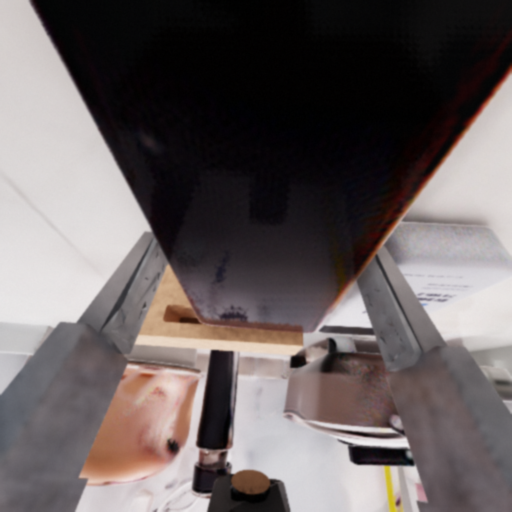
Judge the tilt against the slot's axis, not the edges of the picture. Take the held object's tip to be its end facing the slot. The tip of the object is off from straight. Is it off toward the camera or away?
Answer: toward
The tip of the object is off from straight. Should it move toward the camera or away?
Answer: away
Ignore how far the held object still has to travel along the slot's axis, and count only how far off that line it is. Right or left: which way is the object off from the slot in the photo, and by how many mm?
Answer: Right, 24 mm
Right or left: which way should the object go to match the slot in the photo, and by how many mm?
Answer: Left, 24 mm
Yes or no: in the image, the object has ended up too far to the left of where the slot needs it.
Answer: No
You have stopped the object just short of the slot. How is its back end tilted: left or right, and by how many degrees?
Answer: Right, 2°
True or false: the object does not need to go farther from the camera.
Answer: False
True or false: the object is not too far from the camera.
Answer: True
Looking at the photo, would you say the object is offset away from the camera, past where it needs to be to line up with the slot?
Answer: No
